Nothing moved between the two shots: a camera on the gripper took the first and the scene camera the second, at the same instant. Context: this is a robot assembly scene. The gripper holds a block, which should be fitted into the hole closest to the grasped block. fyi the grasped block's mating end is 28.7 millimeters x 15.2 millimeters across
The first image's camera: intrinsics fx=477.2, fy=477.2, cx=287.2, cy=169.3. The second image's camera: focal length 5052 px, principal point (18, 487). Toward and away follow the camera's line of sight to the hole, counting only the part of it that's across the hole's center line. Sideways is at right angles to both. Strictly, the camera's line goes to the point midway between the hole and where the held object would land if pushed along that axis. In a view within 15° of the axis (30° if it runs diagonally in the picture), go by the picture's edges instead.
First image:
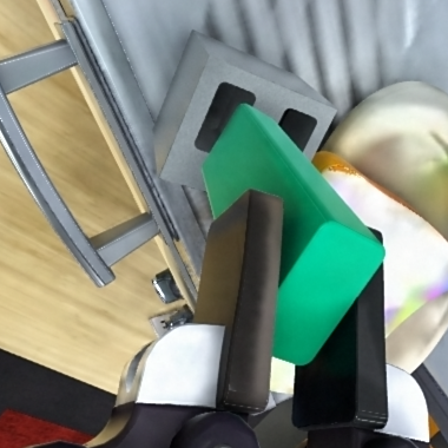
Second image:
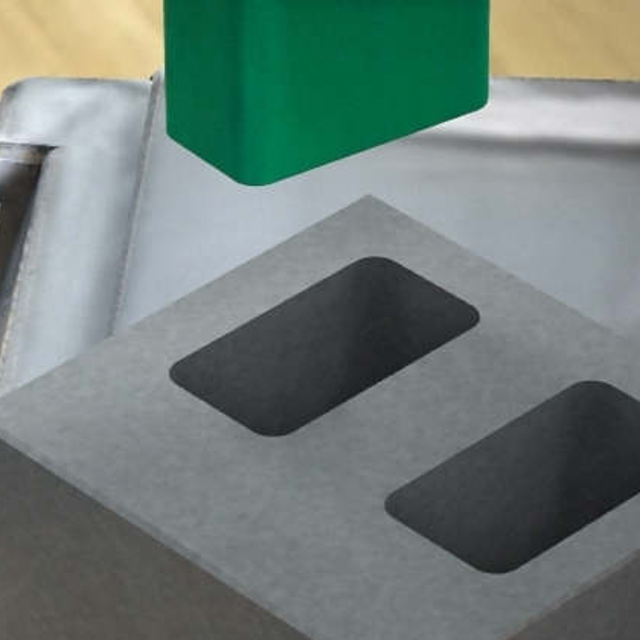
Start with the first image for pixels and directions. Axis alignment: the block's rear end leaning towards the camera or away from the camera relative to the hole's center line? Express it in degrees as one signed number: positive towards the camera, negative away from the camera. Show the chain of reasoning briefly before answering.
If it were straight, the block would be seen about 25° from end-on
It's seen about 20° from end-on
Its rear end leans 25 - 20 = 5° towards the camera, so its leading end points away from the camera
Answer: 5
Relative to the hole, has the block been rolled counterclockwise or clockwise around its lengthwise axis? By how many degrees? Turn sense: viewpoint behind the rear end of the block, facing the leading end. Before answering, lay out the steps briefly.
Across its leading end, its midline runs from (217, 179) to (259, 111)
Matched to the hole, that would run from (222, 182) to (254, 108)
So it's rolled about 8° clockwise
Answer: Clockwise, 8°
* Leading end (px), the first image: (238, 146)
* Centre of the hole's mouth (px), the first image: (225, 121)
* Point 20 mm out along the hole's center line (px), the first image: (234, 139)
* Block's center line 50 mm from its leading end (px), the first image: (269, 205)
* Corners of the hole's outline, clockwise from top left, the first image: (221, 79), (258, 94), (228, 159), (192, 147)
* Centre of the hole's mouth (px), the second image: (325, 344)
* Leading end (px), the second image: (327, 118)
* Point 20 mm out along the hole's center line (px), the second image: (325, 171)
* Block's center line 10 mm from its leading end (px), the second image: (327, 22)
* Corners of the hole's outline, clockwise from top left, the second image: (157, 372), (375, 250), (492, 316), (272, 444)
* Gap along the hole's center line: 26.1 mm
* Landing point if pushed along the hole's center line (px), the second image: (327, 344)
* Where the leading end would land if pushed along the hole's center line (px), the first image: (225, 121)
